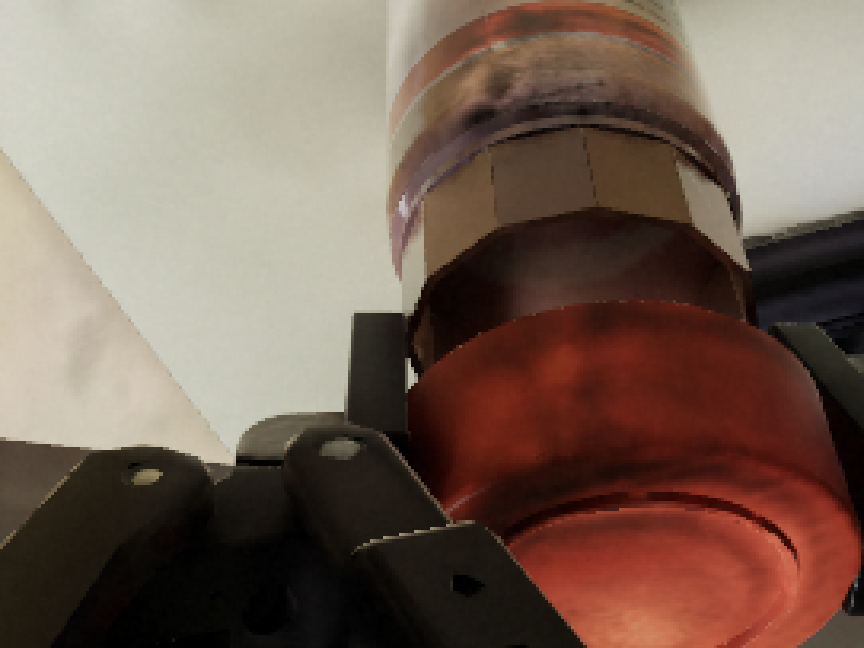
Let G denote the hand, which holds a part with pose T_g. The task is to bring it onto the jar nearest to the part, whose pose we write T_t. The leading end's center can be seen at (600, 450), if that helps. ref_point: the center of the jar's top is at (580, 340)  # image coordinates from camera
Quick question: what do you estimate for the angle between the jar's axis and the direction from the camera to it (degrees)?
49 degrees

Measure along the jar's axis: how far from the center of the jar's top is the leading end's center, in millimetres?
16.6 mm

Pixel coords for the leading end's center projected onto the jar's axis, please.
(596, 438)

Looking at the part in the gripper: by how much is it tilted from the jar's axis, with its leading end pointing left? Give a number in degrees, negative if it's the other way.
1

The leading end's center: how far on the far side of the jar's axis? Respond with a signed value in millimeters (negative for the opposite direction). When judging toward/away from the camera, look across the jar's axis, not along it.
2.4
